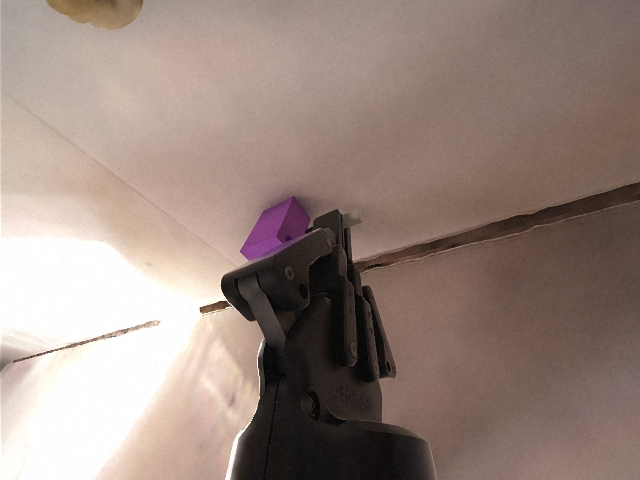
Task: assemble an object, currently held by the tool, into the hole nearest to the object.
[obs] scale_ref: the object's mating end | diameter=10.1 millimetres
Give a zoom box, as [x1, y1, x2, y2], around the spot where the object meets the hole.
[240, 210, 340, 310]
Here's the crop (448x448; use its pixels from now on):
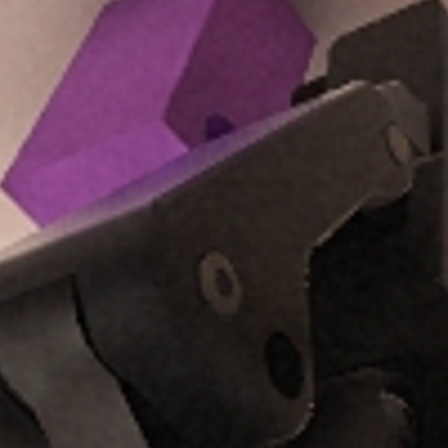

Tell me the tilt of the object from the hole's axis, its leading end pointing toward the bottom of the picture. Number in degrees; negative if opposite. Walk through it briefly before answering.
Leading end at [305, 112]
10 mm back along its center line: [353, 93]
If it were straight, that would be at [353, 94]
The difference has a component of 0.1 px toward the top of the picture
At about 5.84 px/mm, that's 0.1 / 5.84 = 0.0 mm
Its tail end leans asin(0.0 / 10) = 0° that way
Answer: 0

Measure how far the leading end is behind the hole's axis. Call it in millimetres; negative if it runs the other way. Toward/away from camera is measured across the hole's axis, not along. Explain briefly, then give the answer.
Leading end at [305, 112], hole at [223, 142]
Gap along the axis ≈ 16.0 mm
Pushed straight in, it lands at [234, 141]
Its miss has a component of 9.8 px away from the viewer
Scale that way ≈ 3.03 px/mm
Offset = 9.8 / 3.03 = 3.2 mm
Answer: +3.2

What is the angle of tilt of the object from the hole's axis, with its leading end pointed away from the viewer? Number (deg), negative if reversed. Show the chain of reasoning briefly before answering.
If it were straight, the object would be seen about 61° from end-on
It's seen about 62° from end-on
Its tail end leans 62 - 61 = 1° away from the viewer, so its leading end points toward the viewer
Answer: -1

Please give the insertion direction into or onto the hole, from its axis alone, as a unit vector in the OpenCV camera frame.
[-0.84, 0.31, 0.45]

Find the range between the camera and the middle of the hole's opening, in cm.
20.2 cm

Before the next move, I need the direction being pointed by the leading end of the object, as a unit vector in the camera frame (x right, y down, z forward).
[-0.84, 0.32, 0.44]
